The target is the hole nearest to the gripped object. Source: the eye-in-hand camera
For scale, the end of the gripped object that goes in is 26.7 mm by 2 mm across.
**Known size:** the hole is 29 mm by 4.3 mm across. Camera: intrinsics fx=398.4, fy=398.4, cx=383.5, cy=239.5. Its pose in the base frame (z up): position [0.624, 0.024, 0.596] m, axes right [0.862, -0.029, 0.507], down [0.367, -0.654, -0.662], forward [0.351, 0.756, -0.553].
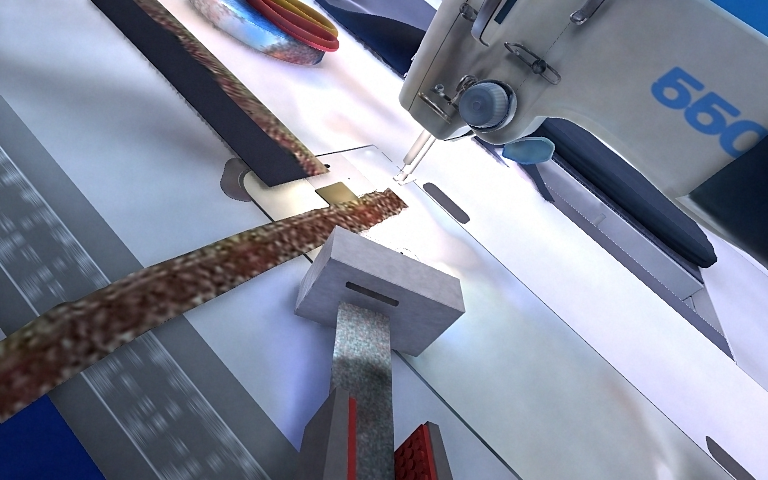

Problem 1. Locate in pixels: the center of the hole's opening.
(372, 294)
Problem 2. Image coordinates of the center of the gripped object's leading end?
(364, 309)
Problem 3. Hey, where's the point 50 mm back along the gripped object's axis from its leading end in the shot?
(360, 405)
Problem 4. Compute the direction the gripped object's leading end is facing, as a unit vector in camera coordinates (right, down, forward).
[-0.01, -0.59, 0.81]
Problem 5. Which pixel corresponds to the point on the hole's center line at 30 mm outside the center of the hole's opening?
(370, 347)
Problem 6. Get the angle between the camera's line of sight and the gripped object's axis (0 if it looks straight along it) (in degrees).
46 degrees
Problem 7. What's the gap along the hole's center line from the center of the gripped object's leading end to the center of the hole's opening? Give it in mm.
5 mm
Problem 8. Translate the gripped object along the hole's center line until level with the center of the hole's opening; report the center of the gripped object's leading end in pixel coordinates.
(365, 301)
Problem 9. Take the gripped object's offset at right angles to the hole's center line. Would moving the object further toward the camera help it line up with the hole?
Yes
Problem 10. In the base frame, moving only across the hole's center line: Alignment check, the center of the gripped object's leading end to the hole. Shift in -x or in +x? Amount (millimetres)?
+x, 1 mm
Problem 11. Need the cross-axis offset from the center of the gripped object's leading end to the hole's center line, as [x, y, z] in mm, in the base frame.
[0.5, 0.0, 6.5]
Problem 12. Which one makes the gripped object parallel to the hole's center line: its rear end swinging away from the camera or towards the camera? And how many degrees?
away, 3 degrees
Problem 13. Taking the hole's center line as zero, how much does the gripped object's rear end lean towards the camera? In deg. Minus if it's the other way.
3
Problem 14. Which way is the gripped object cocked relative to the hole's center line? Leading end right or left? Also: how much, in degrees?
left, 1 degree
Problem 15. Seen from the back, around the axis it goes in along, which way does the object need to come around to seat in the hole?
Clockwise
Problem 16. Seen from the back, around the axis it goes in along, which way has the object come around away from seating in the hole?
Counterclockwise
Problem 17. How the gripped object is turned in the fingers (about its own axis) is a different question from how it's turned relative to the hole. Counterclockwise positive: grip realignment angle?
-6°
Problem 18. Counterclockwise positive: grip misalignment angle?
+6°
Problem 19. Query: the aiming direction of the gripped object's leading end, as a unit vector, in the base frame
[0.06, 1.00, -0.06]
